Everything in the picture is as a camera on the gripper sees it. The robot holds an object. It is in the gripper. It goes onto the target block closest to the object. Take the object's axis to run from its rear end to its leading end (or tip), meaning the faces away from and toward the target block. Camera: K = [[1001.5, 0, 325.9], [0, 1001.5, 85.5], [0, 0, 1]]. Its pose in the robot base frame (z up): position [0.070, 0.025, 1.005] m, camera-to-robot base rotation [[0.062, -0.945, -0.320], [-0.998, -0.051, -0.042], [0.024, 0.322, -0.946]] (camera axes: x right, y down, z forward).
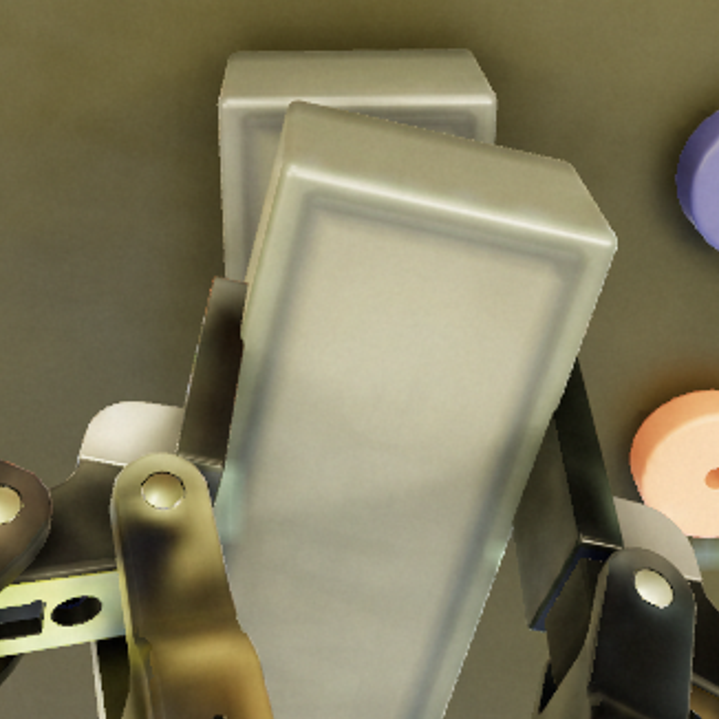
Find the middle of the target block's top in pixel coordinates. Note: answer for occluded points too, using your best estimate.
[356, 394]
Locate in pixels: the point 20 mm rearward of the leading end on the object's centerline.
[346, 502]
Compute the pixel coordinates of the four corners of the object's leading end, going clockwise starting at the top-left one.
[290, 95], [573, 160], [388, 698], [152, 654]
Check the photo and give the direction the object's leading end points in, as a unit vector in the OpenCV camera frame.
[0.00, -0.31, 0.95]
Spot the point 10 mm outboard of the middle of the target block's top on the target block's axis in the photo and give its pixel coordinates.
[359, 427]
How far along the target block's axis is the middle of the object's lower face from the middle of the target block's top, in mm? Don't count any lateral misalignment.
9.5 mm
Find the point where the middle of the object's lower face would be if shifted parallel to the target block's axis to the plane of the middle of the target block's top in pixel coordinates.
[342, 398]
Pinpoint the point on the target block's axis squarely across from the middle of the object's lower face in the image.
[359, 425]
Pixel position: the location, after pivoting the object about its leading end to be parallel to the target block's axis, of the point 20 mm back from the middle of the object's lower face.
[349, 504]
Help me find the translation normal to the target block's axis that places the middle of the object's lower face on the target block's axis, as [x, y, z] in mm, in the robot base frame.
[1.0, -2.8, 0.0]
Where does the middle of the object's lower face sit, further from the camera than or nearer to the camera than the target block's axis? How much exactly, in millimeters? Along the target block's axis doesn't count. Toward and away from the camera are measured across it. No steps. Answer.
0.6 mm further
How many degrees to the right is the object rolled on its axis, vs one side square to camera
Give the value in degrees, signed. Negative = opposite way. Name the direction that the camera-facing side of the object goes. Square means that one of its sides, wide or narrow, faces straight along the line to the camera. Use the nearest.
16
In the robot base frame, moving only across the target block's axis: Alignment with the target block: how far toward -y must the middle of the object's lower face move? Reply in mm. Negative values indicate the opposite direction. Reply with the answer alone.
2.8
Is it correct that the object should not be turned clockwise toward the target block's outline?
Yes
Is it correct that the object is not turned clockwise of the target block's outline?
No
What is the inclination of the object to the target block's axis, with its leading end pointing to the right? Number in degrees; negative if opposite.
1
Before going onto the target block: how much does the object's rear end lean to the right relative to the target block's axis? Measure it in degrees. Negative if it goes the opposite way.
-1
